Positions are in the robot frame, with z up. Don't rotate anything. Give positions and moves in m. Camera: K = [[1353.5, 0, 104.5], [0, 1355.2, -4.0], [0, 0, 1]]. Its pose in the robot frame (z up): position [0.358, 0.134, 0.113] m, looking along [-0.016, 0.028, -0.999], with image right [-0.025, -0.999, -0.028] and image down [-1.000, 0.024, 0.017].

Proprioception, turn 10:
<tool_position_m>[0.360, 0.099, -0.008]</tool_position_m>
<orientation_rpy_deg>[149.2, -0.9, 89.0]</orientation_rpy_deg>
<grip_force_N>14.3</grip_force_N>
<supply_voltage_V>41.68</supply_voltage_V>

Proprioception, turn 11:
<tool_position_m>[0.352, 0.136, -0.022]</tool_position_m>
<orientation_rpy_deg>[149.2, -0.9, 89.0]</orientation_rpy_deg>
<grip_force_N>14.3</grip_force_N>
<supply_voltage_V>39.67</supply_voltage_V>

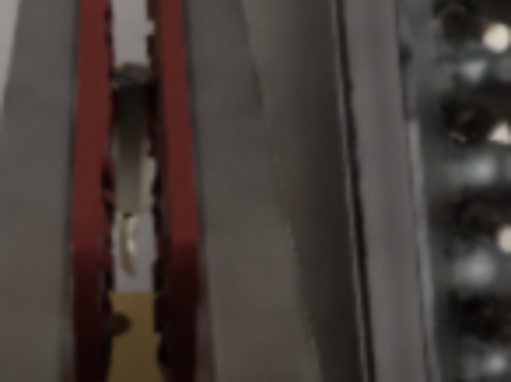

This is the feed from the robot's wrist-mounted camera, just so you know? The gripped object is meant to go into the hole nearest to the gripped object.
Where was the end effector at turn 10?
[0.360, 0.099, -0.008]
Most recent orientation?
[149.2, -0.9, 89.0]
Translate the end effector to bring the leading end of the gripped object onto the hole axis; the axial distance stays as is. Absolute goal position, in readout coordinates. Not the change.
[0.351, 0.138, -0.020]
